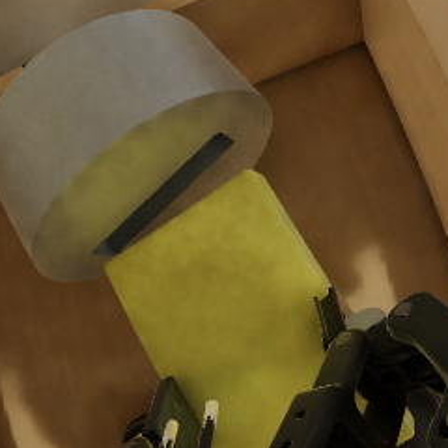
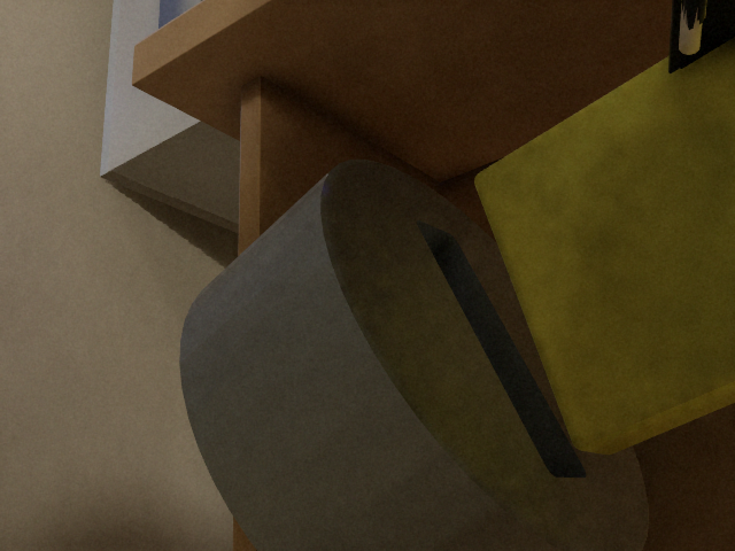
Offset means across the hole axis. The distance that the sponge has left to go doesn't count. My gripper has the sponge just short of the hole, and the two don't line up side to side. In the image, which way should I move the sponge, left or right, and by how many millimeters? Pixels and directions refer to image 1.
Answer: Left, 0.9 mm

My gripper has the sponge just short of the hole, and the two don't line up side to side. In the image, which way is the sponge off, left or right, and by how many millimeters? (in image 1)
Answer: Right, 0.9 mm

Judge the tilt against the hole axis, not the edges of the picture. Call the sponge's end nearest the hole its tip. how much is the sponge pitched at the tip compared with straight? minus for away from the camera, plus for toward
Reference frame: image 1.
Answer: +5°

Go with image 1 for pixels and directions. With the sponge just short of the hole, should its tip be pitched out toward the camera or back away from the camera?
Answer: Back away from the camera

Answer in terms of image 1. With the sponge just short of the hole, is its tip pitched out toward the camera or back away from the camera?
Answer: Out toward the camera

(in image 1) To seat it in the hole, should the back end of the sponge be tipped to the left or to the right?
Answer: right
